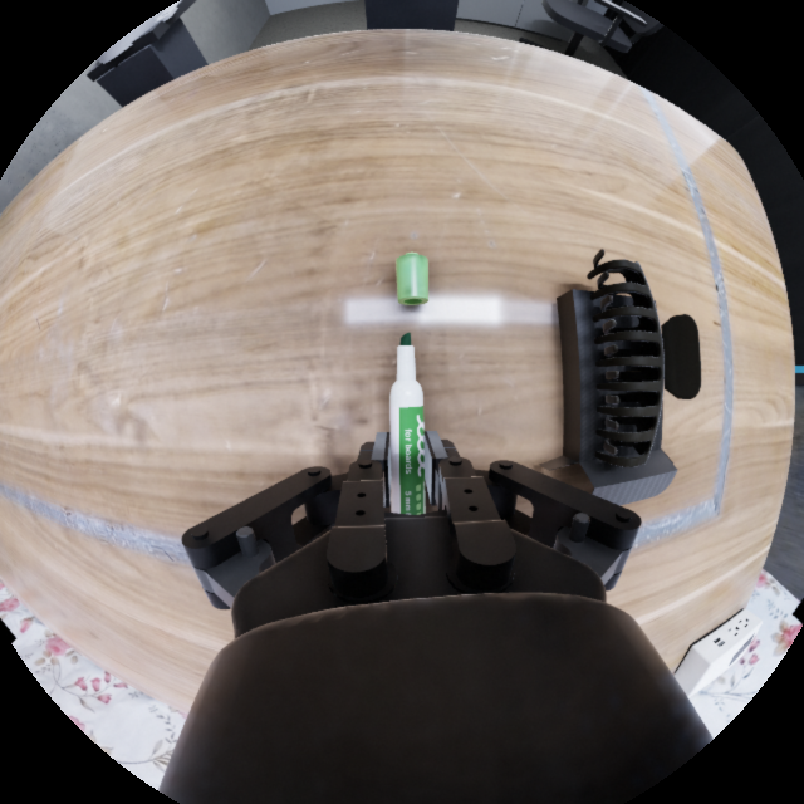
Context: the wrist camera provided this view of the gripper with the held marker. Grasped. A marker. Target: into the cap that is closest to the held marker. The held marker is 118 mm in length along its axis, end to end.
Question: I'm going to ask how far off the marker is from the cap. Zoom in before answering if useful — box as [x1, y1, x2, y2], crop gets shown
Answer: [340, 270, 470, 400]
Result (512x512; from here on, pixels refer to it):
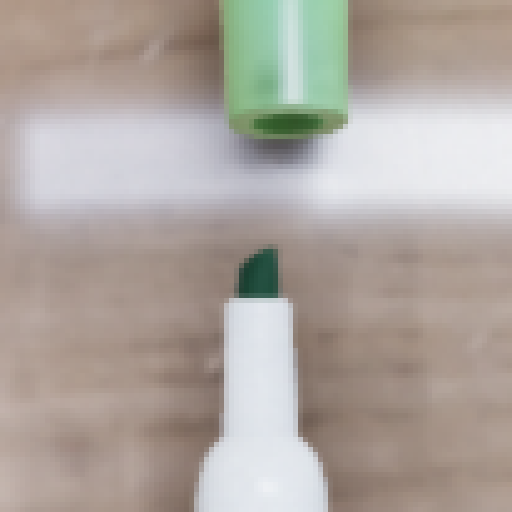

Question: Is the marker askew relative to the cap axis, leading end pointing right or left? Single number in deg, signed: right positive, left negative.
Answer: 0

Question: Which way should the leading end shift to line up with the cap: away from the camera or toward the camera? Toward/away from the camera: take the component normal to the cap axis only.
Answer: away

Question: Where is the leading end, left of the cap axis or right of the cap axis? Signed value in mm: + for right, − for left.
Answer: -3.4

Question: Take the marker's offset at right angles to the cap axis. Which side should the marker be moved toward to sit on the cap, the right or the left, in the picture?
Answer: right

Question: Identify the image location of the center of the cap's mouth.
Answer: [287, 123]

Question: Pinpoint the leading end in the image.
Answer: [263, 246]

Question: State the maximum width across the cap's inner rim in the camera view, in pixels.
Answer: 74 px

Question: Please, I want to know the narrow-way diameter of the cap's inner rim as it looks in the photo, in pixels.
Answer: 20 px

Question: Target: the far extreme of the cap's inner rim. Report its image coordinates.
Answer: [287, 133]

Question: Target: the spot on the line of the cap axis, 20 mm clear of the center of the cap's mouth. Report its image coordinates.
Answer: [291, 275]

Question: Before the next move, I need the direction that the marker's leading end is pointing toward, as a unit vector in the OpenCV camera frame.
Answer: [-0.02, -1.00, -0.10]

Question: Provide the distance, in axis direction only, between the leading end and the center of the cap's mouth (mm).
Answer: 17.4 mm

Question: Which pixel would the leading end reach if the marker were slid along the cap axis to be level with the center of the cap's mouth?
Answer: [260, 108]

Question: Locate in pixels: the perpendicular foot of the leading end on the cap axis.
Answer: [291, 255]
